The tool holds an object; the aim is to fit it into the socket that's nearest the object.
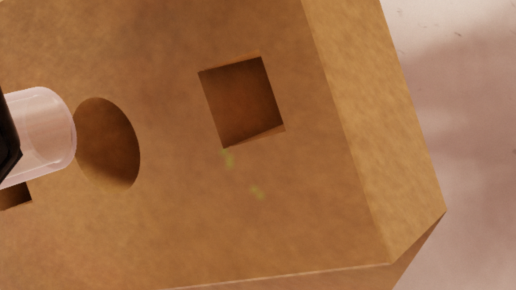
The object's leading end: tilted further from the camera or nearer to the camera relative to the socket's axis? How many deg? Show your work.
If it were straight, the object would be seen about 55° from end-on
It's seen about 56° from end-on
Its tail end leans 56 - 55 = 1° further from the camera, so its leading end points nearer to the camera
So: Nearer, 1 degree
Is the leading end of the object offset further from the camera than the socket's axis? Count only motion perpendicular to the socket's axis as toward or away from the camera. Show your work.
Leading end at (48, 128), socket at (104, 146)
Gap along the axis ≈ 12.1 mm
Pushed straight in, it lands at (101, 113)
Its miss has a component of 7.8 px nearer to the camera
Scale that way ≈ 3.38 px/mm
Offset = 7.8 / 3.38 = 2.3 mm
So: No
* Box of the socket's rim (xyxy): [70, 97, 140, 193]
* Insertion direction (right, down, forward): [0.53, -0.22, 0.82]
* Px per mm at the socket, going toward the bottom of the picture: 5.1
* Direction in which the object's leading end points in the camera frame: [0.53, -0.22, 0.82]
